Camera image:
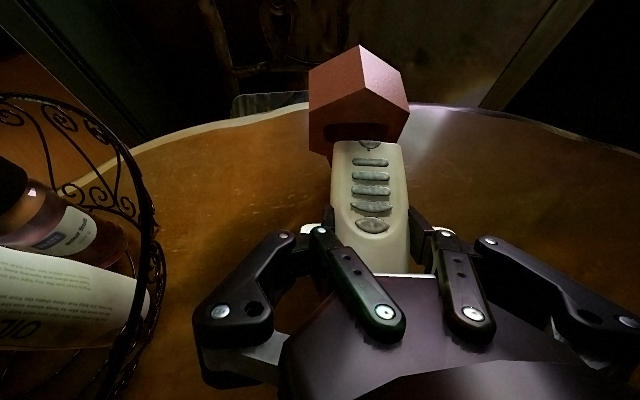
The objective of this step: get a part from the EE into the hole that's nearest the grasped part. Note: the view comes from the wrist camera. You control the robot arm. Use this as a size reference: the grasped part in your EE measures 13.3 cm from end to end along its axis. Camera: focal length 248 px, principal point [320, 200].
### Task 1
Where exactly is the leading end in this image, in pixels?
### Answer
[365, 148]
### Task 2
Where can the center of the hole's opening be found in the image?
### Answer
[355, 134]
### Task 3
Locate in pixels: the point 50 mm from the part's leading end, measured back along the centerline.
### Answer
[367, 211]
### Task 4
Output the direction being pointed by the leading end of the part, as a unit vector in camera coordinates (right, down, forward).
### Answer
[0.04, -0.92, 0.39]
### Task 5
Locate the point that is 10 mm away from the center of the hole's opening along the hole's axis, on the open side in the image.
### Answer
[356, 143]
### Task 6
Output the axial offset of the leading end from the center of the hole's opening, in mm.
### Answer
19.2 mm
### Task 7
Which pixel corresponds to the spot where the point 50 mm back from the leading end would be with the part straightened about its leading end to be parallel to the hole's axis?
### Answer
[374, 209]
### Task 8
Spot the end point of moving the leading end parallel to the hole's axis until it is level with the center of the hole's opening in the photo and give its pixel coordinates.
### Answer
[363, 128]
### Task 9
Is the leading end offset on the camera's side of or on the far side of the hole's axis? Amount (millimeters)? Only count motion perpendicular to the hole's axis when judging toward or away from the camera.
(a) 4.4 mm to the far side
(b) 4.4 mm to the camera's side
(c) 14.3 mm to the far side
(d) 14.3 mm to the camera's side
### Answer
b
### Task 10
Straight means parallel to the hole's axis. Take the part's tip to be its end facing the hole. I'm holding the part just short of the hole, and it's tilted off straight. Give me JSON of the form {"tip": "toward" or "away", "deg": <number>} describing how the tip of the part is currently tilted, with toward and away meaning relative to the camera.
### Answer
{"tip": "toward", "deg": 4}
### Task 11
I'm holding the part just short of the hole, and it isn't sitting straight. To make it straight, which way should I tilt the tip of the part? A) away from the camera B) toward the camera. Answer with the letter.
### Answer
A
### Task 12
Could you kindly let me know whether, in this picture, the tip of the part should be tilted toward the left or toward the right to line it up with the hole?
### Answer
The tip should be tilted toward the left.
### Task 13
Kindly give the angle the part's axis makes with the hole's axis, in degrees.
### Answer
6°
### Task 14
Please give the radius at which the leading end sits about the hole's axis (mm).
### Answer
8.0 mm
